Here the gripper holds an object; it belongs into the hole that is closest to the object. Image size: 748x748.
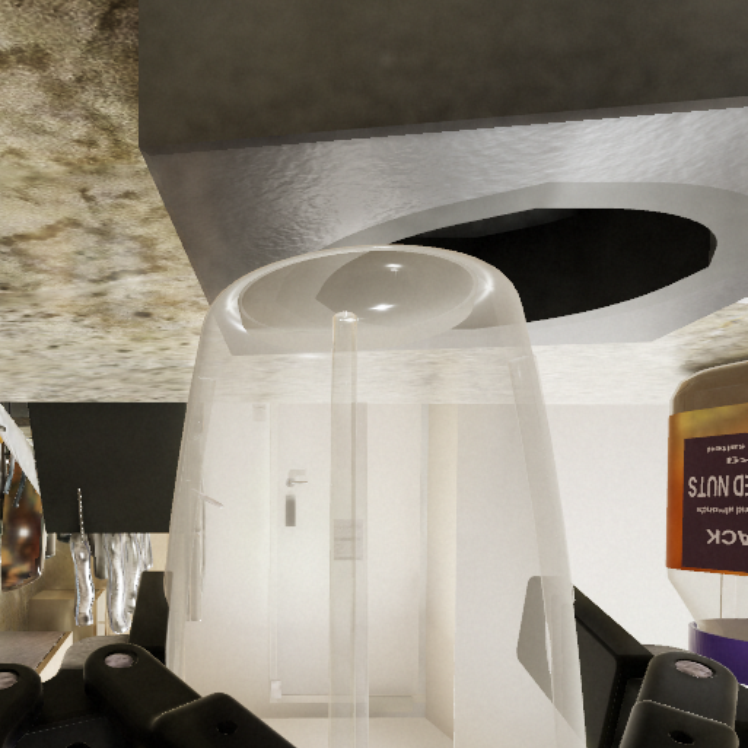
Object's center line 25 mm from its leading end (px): (353, 409)
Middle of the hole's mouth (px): (497, 283)
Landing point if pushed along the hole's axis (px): (353, 291)
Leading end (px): (353, 299)
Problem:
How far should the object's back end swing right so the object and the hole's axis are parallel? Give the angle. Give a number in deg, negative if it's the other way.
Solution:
-1
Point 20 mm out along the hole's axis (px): (496, 376)
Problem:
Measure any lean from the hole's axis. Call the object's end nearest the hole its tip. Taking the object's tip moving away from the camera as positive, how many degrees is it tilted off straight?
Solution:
4°
